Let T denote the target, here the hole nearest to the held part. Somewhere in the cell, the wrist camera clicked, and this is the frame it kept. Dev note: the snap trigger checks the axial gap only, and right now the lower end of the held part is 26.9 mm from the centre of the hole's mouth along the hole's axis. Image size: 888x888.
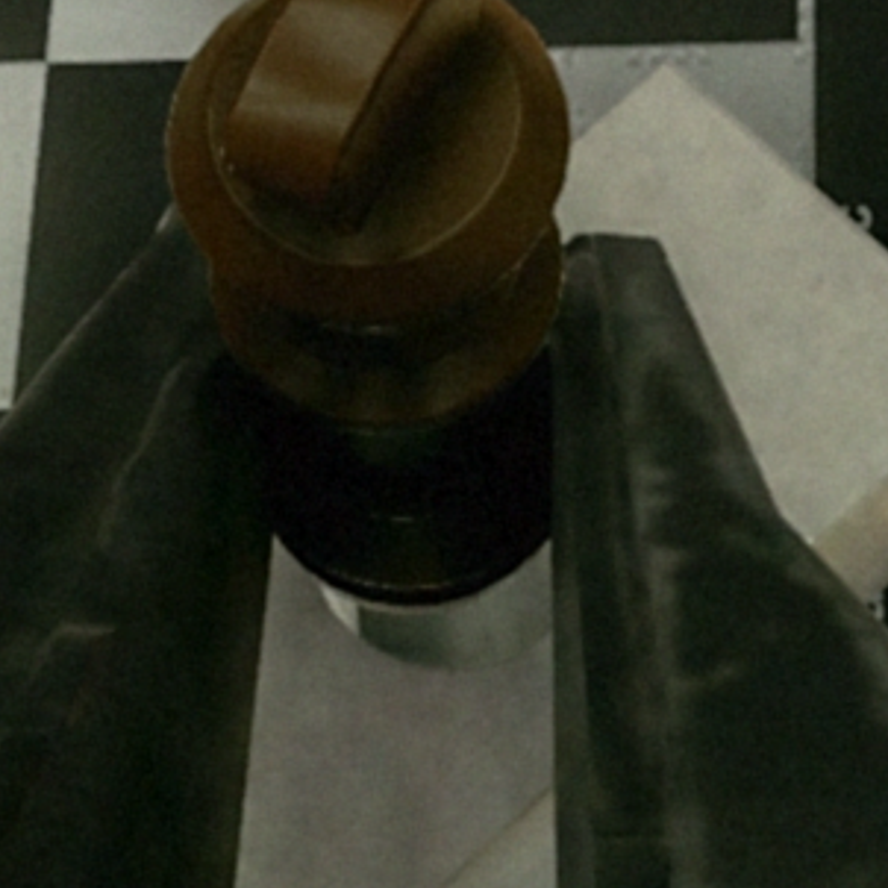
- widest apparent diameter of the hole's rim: 294 px
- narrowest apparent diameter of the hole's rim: 278 px

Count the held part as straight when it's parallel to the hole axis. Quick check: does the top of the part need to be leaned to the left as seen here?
Yes.

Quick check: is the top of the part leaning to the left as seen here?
No.
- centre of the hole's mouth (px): [453, 525]

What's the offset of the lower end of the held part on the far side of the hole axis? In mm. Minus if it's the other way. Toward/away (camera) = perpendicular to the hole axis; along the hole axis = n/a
-5.1
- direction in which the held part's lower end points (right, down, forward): [0.11, 0.35, 0.93]
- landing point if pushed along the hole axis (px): [467, 598]
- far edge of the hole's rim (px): [402, 398]
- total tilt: 5°
